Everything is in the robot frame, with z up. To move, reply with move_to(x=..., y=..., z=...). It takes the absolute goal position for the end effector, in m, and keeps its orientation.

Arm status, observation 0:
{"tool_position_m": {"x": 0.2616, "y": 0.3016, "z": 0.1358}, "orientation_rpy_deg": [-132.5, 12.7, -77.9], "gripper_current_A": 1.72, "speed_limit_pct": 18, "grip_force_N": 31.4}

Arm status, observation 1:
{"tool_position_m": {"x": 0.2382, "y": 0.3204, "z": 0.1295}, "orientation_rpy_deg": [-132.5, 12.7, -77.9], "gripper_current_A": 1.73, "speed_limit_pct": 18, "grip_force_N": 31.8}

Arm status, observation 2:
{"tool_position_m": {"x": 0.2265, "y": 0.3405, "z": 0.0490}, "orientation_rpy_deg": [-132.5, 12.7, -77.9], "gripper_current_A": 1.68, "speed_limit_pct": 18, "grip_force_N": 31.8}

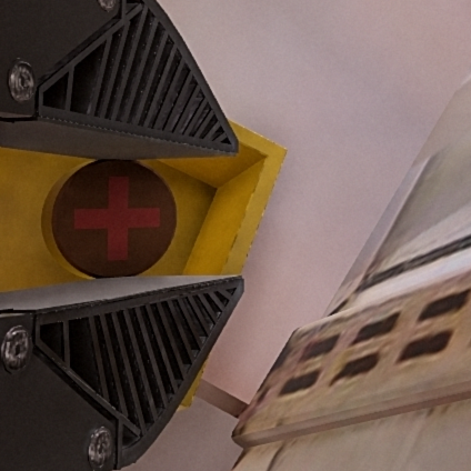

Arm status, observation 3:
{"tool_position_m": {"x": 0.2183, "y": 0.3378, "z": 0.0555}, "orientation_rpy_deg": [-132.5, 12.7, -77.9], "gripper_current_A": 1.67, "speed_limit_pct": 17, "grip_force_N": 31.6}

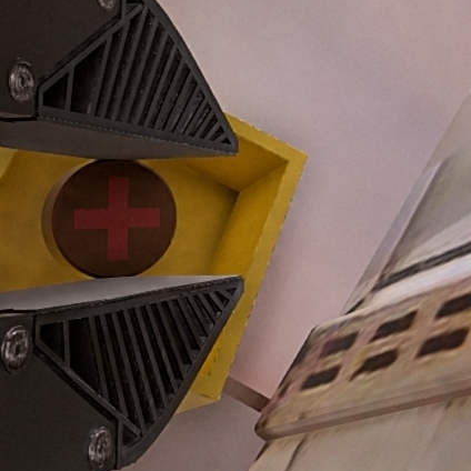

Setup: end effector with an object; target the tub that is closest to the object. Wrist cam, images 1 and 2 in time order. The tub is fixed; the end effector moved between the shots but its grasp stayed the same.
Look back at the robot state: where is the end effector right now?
{"x": 0.2183, "y": 0.3378, "z": 0.0555}
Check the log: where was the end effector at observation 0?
{"x": 0.2616, "y": 0.3016, "z": 0.1358}
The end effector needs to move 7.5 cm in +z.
move_to(x=0.2183, y=0.3378, z=0.1305)
